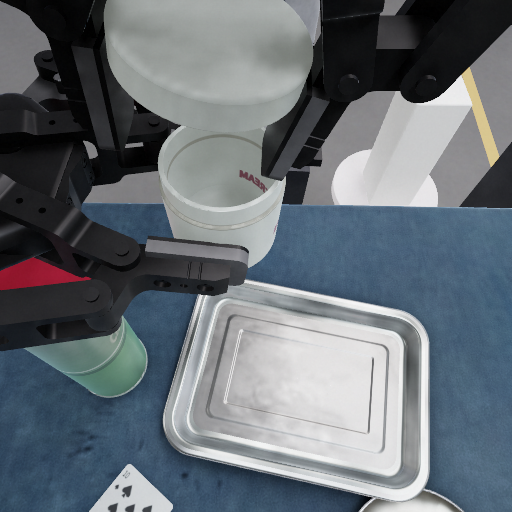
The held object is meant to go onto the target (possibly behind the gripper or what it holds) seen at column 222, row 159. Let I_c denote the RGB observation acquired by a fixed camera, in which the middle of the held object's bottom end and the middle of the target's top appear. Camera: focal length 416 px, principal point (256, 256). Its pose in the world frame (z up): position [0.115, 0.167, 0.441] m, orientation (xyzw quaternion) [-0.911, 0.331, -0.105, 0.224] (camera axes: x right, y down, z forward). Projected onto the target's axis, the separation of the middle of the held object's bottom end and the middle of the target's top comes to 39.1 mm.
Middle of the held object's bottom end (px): (209, 60)
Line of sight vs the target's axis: 42°
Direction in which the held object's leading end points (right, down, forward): [-0.22, 0.47, 0.86]
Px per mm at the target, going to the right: 2.8
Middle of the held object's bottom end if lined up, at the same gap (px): (218, 61)
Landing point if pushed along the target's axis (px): (215, 157)
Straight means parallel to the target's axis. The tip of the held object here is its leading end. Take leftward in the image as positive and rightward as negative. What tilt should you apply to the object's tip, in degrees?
-10°
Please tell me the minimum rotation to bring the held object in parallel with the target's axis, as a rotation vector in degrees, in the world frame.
[-7, -8, 0]
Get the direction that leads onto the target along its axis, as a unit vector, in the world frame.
[0.00, 0.00, -1.00]
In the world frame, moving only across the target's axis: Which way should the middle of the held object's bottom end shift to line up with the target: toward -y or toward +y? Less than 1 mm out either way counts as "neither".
-y
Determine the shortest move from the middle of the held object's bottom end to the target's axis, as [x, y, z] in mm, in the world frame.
[1.5, -1.8, 0.0]
